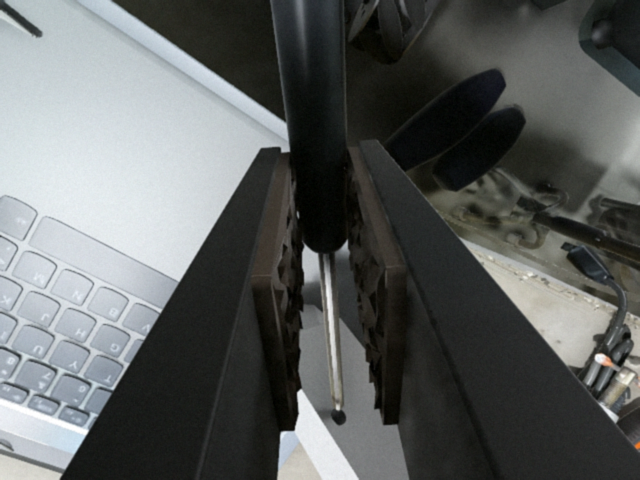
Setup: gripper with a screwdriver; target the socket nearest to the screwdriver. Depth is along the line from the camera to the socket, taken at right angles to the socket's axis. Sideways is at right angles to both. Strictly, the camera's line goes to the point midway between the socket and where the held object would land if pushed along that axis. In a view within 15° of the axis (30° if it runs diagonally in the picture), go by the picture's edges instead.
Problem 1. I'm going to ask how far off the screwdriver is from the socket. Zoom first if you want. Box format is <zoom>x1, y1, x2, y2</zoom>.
<zoom>310, 340, 420, 450</zoom>
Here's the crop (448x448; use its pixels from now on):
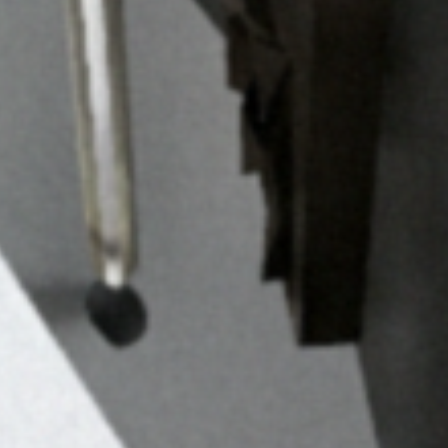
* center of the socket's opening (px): [116, 313]
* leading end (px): [116, 291]
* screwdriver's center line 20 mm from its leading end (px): [106, 152]
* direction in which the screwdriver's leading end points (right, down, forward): [0.07, 0.81, 0.59]
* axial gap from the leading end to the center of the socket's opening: 0.2 mm
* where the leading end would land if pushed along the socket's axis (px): [116, 291]
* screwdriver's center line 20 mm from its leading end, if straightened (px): [221, 157]

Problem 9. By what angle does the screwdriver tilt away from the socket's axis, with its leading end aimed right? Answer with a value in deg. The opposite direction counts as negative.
+20

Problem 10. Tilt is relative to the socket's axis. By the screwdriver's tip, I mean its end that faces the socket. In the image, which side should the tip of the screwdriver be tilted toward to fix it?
Left

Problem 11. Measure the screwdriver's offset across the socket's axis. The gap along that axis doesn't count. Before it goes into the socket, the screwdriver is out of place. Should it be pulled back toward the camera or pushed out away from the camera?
Pulled back

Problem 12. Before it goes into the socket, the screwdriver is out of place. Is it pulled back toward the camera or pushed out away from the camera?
Pushed out

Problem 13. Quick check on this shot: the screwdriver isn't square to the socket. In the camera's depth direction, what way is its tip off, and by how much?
Away from the camera, 18°

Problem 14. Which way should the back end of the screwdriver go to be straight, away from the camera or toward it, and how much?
Away from the camera, 18 degrees.
